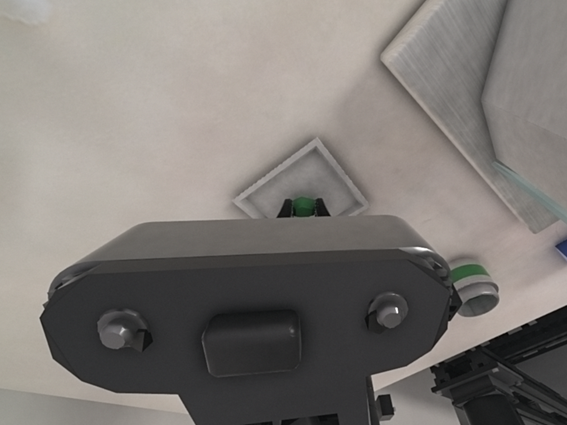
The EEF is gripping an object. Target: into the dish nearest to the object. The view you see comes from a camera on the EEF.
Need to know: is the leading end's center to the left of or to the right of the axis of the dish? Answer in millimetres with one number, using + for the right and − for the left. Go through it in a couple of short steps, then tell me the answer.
Leading end at (303, 203), dish at (303, 203)
Gap along the axis ≈ 4.6 mm
Pushed straight in, it lands at (303, 200)
Its miss has a component of 0.0 px to the right
Scale that way ≈ 1.25 px/mm
Offset = 0.0 / 1.25 = 0.0 mm
Answer: 0.0
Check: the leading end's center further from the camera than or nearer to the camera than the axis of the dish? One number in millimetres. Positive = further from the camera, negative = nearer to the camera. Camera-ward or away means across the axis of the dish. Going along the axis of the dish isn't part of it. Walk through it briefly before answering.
Leading end at (303, 203), dish at (303, 203)
Gap along the axis ≈ 4.6 mm
Pushed straight in, it lands at (303, 200)
Its miss has a component of 3.2 px nearer to the camera
Scale that way ≈ 1.02 px/mm
Offset = 3.2 / 1.02 = 3.1 mm
Answer: -3.1
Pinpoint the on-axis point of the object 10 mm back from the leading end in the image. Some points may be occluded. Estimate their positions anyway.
(303, 210)
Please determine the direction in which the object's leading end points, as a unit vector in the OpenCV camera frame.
[-0.09, -0.54, 0.83]
